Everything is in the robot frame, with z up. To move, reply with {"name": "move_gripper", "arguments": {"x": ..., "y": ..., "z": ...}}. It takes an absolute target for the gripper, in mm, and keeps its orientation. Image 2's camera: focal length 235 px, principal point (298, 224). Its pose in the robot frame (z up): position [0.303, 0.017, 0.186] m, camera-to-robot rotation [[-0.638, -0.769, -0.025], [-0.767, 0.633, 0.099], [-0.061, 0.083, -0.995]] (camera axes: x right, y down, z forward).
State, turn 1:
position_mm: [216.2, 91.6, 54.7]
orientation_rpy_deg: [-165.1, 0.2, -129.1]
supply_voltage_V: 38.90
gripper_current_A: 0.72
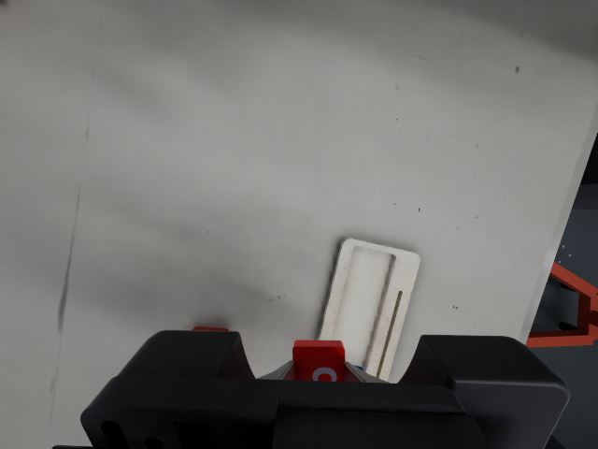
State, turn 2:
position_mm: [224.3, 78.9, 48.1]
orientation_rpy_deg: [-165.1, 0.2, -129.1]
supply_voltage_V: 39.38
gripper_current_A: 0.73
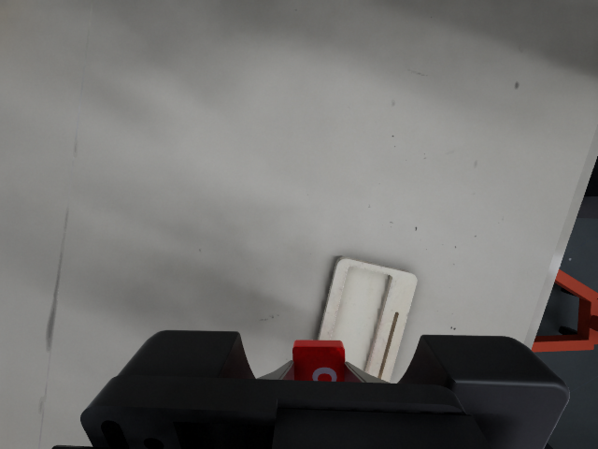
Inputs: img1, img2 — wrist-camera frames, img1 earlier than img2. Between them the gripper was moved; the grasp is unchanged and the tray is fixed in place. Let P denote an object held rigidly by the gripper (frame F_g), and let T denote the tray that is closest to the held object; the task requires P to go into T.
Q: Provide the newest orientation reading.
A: [-165.1, 0.2, -129.1]

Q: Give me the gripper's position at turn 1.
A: [216.2, 91.6, 54.7]

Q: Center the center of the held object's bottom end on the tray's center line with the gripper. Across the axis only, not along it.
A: {"name": "move_gripper", "arguments": {"x": 207.1, "y": 56.0, "z": 48.1}}

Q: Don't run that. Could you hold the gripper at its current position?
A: {"name": "move_gripper", "arguments": {"x": 224.3, "y": 78.9, "z": 48.1}}
